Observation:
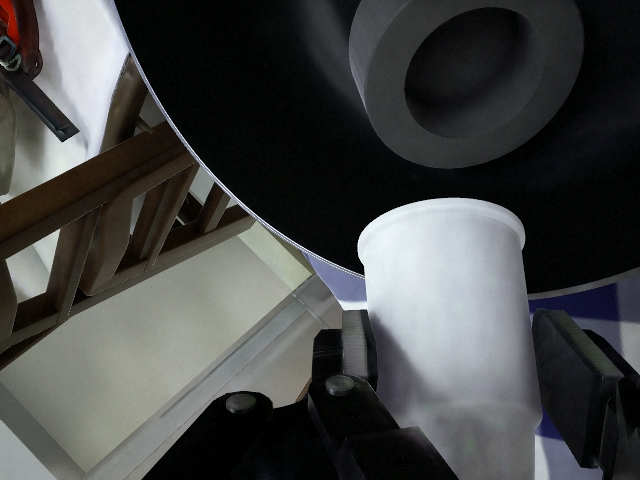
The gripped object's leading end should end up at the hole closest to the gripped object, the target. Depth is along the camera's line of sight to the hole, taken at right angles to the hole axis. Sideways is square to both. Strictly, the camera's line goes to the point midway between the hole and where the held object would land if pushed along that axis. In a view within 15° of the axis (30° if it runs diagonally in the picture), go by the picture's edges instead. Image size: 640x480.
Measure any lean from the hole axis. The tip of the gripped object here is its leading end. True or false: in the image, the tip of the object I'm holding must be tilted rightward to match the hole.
False
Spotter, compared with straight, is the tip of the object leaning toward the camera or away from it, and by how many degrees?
Toward the camera, 12°
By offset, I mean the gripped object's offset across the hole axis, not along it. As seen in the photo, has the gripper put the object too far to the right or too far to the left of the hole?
It has put it too far to the left.
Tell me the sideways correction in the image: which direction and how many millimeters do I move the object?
Right, 33 mm
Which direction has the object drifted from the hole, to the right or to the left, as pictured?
It has drifted to the left.
